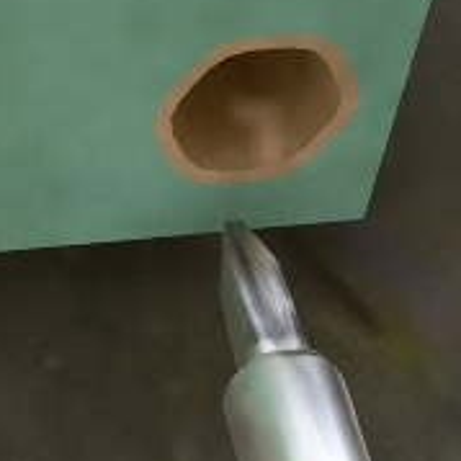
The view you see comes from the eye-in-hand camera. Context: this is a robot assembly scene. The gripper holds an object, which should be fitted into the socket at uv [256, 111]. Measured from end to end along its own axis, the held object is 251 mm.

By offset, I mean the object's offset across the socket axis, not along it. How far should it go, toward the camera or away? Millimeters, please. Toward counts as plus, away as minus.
+9 mm

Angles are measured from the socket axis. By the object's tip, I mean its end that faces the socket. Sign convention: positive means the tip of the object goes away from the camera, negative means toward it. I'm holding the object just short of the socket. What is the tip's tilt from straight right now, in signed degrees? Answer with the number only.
4

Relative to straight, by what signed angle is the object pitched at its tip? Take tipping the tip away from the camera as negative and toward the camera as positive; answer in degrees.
-4°

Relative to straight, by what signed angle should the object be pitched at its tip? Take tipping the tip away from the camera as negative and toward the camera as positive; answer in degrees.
+4°

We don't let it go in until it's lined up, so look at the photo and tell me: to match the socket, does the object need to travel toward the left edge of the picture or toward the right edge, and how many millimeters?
Toward the right edge, 5 mm

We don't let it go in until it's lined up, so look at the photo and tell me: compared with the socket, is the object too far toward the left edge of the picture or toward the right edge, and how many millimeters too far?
Toward the left edge, 5 mm

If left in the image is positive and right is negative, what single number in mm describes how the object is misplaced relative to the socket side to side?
+5 mm
